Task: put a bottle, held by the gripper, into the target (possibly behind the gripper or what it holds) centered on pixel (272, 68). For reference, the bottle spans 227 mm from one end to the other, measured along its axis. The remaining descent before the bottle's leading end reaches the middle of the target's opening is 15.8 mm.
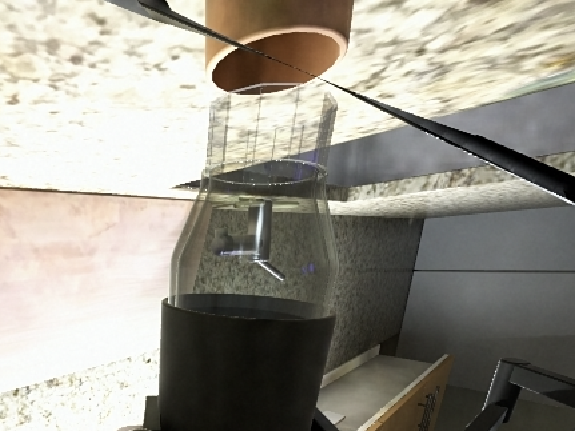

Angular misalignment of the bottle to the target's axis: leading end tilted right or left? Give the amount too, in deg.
right, 5.1°
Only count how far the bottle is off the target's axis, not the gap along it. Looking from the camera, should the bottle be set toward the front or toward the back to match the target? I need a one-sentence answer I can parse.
It should be set toward the back.
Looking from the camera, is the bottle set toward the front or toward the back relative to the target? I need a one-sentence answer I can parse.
It is set toward the front.
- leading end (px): (270, 110)
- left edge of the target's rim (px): (211, 79)
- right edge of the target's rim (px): (339, 55)
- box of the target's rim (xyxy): [212, 31, 340, 94]
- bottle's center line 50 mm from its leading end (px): (249, 269)
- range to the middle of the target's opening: 16.5 cm
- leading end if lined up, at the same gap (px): (269, 123)
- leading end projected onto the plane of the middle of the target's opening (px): (273, 48)
